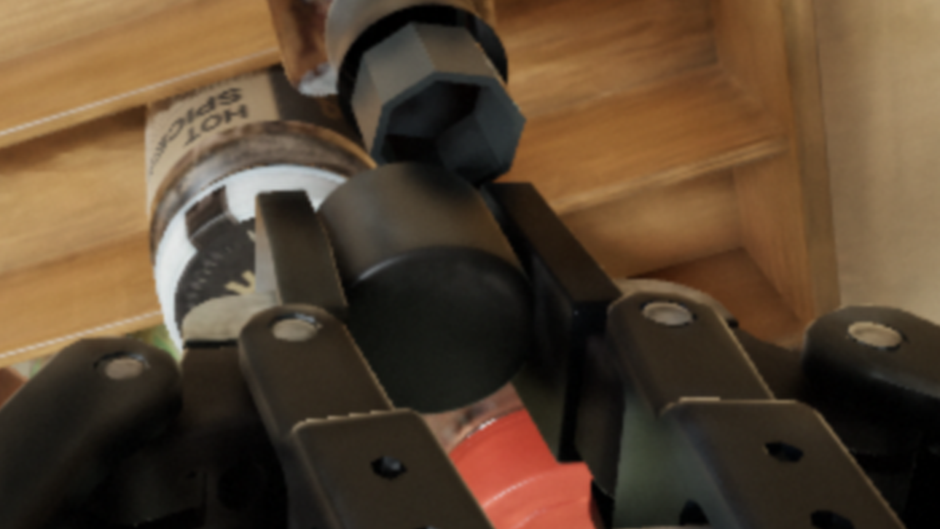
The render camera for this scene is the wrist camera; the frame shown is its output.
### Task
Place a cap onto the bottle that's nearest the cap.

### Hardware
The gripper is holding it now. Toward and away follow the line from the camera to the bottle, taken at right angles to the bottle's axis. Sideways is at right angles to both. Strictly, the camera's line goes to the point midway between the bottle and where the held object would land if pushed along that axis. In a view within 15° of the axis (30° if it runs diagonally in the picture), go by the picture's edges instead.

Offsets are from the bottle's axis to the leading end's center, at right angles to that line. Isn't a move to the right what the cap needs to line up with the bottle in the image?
Yes

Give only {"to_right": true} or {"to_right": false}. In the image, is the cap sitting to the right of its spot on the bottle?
{"to_right": false}

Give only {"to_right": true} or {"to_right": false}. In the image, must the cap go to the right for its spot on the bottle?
{"to_right": true}

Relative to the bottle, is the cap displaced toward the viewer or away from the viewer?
Away from the viewer

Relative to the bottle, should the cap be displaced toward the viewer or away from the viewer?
Toward the viewer
